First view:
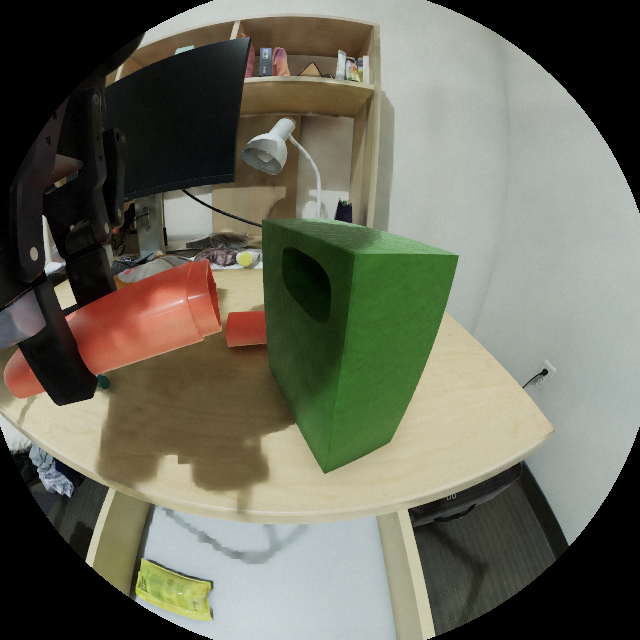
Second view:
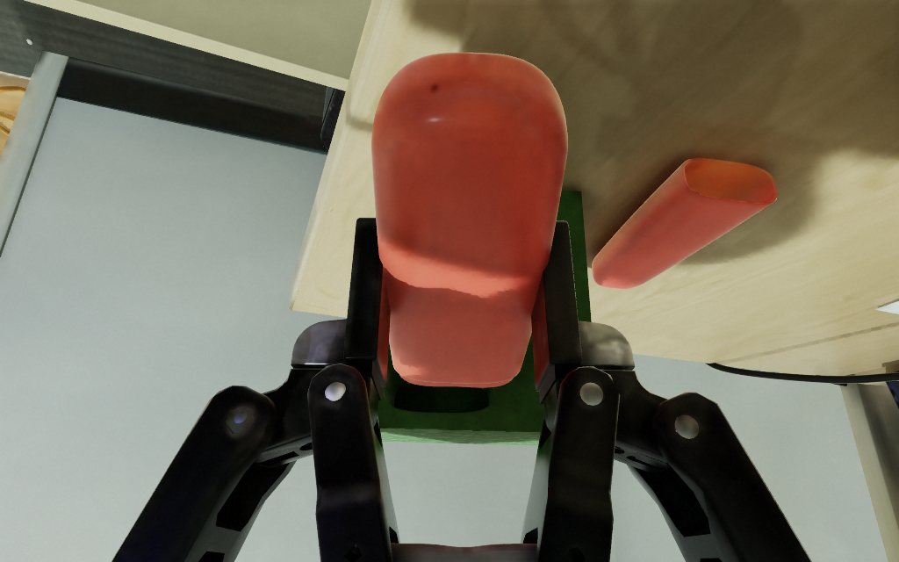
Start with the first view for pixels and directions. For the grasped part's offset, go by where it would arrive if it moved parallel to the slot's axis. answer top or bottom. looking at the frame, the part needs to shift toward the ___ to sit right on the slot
bottom

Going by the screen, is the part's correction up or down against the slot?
The correction is down on the screen.

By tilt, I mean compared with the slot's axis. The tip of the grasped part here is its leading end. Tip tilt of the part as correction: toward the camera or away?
As correction, the tip should be tilted 4° away from the camera.

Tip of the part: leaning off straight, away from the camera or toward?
Toward

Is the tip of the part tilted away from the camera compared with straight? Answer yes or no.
no

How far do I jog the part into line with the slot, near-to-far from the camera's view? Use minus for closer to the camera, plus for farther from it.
-7.1 mm

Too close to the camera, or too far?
Too far.

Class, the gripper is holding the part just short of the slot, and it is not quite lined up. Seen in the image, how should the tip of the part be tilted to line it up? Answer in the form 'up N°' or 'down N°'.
down 8°

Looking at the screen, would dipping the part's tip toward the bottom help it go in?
Yes

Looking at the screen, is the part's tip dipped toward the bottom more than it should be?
No
